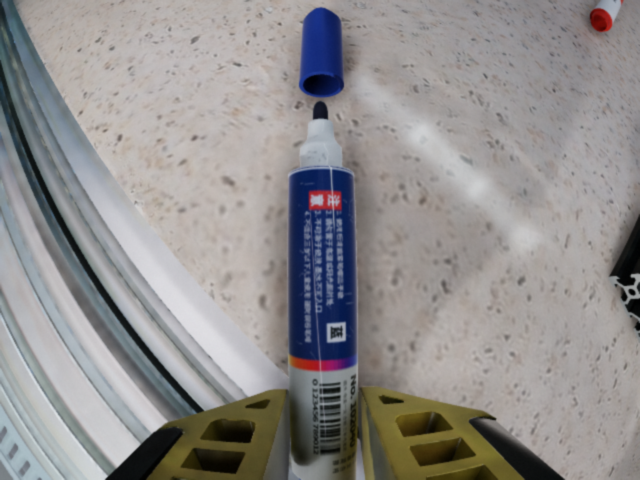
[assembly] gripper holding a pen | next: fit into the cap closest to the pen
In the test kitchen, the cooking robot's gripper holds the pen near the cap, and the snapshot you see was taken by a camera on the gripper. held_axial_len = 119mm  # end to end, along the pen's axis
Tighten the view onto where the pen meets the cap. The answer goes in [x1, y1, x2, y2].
[180, 40, 380, 240]
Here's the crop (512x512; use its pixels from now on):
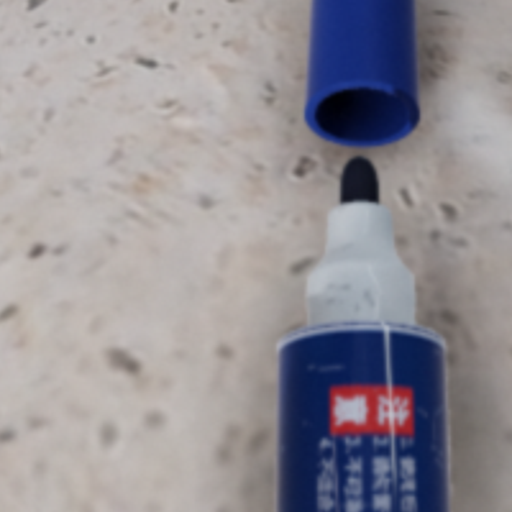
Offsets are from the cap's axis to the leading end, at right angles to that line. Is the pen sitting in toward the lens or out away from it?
in
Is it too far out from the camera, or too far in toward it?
Too far in toward the camera, 8.2 mm.
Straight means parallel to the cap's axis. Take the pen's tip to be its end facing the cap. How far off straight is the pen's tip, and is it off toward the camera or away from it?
3.8°, toward the camera
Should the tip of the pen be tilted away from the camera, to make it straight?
Yes
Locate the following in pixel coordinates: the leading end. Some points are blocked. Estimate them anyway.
[359, 157]
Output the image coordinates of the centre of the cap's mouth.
[362, 116]
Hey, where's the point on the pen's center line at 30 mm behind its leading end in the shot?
[362, 400]
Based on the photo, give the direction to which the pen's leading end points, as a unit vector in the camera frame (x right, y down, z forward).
[-0.01, -1.00, 0.10]
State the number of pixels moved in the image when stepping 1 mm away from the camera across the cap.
4.3
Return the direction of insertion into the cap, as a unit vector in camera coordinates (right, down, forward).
[0.01, -0.99, 0.16]
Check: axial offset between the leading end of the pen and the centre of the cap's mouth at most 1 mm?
no
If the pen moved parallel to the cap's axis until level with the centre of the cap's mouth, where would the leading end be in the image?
[359, 79]
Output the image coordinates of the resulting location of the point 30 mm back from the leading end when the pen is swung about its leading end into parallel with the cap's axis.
[356, 395]
